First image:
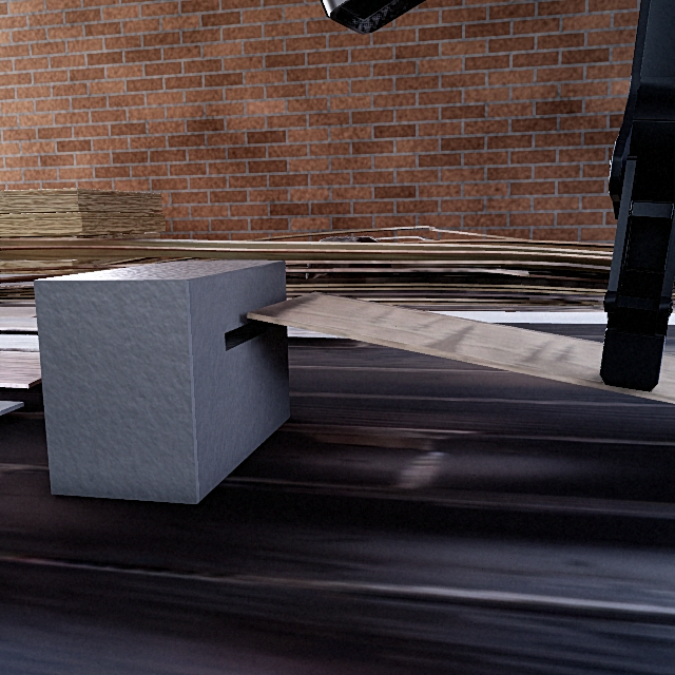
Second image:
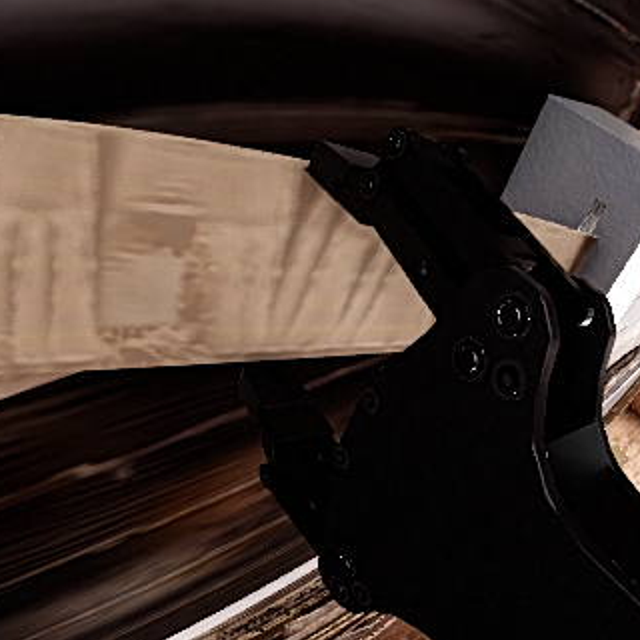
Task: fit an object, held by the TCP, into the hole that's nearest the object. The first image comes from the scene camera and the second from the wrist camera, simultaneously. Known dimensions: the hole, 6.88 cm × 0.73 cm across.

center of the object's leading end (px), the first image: (284, 303)
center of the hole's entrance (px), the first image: (253, 329)
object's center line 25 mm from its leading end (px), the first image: (334, 312)
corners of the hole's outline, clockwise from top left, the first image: (224, 333), (276, 311), (277, 326), (225, 351)
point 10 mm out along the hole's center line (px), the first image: (275, 329)
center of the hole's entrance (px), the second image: (570, 257)
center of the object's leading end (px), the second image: (564, 290)
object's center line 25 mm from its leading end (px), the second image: (536, 288)
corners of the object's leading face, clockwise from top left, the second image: (595, 236), (599, 238), (533, 341), (530, 339)
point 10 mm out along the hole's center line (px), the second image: (560, 260)
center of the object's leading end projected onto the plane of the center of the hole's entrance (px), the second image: (574, 286)
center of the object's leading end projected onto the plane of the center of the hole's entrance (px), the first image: (261, 303)
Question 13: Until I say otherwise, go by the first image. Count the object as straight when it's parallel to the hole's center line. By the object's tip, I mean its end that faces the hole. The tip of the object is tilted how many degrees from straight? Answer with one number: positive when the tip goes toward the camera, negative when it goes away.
-10°
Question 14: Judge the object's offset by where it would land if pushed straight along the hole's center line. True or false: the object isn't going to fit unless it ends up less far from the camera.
True
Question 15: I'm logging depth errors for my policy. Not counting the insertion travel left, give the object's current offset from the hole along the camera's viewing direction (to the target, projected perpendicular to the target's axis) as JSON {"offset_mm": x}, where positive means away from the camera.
{"offset_mm": 9.9}
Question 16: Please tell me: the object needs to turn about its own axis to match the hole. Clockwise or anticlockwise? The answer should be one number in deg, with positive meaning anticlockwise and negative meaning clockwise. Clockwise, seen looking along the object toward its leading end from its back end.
-3
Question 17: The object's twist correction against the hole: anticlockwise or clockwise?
The twist correction is clockwise.
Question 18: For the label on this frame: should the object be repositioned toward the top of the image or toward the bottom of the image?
Bottom
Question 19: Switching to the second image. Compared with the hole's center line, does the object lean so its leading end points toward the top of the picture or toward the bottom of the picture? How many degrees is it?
down, 13°
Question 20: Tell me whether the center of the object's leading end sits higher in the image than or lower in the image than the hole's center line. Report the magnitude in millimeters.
lower, 15.0 mm
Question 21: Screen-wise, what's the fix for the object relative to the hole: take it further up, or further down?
Take it further up on the screen.
